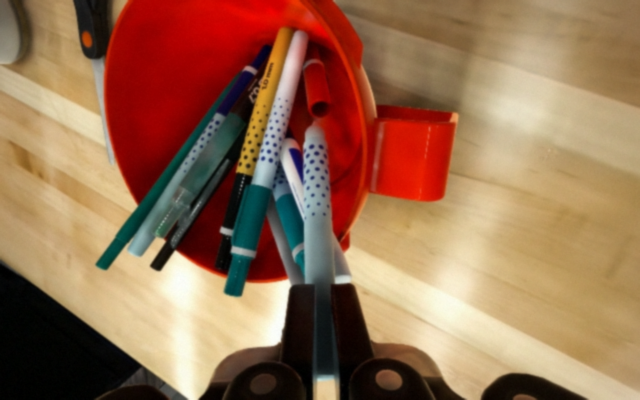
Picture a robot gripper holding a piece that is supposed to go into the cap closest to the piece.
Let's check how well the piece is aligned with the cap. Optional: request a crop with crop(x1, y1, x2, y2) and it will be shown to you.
crop(240, 50, 390, 200)
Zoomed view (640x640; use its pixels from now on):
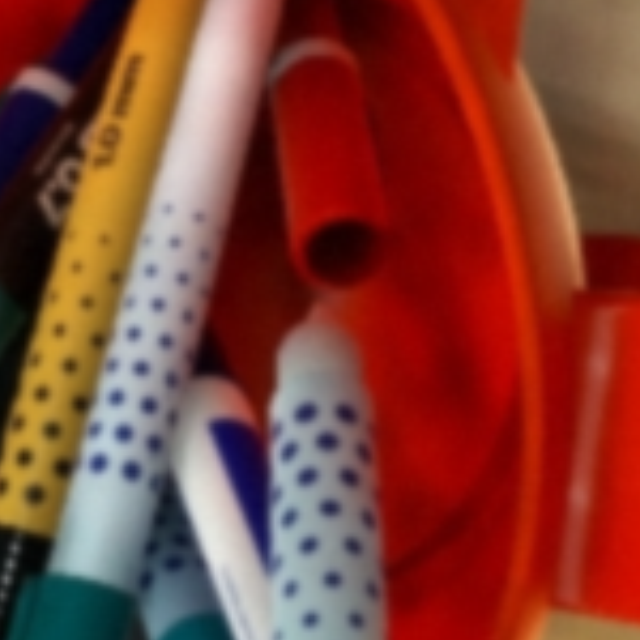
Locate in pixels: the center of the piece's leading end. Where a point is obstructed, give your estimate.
[318, 305]
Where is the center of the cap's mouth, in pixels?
[345, 252]
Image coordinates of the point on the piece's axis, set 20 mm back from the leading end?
[323, 445]
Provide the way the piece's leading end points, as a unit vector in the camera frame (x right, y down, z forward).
[-0.03, -0.81, 0.59]
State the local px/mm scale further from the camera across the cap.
7.0
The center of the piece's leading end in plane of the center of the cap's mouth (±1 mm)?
No
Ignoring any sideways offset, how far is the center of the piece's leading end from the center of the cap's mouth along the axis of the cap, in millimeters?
15.1 mm
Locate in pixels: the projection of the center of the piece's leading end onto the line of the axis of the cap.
[360, 344]
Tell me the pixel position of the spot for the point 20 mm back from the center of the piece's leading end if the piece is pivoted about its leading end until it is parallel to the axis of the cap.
[339, 446]
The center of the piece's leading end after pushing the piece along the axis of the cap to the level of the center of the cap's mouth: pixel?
[304, 212]
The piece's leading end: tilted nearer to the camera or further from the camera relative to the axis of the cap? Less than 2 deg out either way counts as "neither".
neither
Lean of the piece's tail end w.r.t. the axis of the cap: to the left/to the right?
Left
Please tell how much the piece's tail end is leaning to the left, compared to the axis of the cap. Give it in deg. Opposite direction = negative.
4.4
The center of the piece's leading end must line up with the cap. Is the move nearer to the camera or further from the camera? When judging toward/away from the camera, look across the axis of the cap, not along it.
Further
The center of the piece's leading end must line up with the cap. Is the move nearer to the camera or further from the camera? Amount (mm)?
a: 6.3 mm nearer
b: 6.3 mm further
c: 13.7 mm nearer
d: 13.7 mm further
b
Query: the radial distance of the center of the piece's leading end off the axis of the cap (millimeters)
7.4 mm
